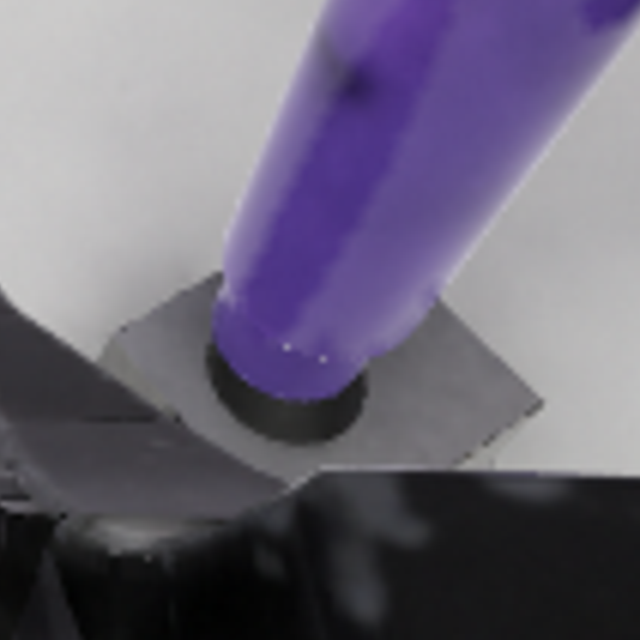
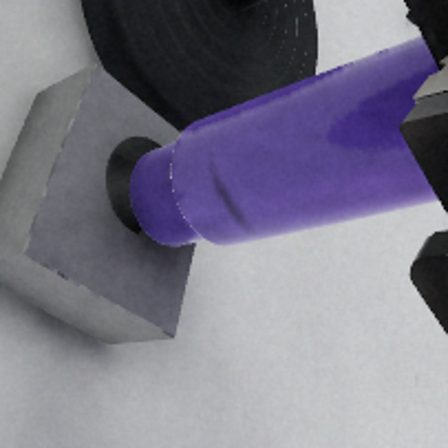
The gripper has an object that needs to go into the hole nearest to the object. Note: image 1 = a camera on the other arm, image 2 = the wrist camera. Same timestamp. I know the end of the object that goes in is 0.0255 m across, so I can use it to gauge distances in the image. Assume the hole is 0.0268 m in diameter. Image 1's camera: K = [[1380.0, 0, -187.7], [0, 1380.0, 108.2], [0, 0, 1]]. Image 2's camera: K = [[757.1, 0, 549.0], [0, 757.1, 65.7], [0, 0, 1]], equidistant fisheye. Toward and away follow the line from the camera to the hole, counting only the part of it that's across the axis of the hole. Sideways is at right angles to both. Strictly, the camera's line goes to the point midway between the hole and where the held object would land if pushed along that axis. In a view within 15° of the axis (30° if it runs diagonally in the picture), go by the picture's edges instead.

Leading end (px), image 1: (285, 335)
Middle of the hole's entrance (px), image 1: (285, 371)
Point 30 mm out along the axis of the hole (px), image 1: (339, 281)
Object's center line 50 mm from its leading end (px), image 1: (381, 166)
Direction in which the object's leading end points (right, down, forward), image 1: [0.00, 0.61, 0.80]
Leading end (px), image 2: (165, 198)
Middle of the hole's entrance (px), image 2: (146, 186)
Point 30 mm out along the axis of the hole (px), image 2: (222, 163)
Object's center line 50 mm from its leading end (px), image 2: (308, 155)
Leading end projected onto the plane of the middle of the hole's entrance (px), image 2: (154, 201)
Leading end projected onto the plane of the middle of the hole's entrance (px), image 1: (278, 347)
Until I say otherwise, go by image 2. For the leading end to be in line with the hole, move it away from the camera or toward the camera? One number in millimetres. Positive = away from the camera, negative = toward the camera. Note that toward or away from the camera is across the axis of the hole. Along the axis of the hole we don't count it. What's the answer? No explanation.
-1.5
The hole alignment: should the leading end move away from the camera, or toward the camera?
Toward
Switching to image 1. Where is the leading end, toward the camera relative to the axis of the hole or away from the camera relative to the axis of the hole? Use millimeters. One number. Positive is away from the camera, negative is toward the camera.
3.5
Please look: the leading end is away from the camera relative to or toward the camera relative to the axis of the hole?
Away
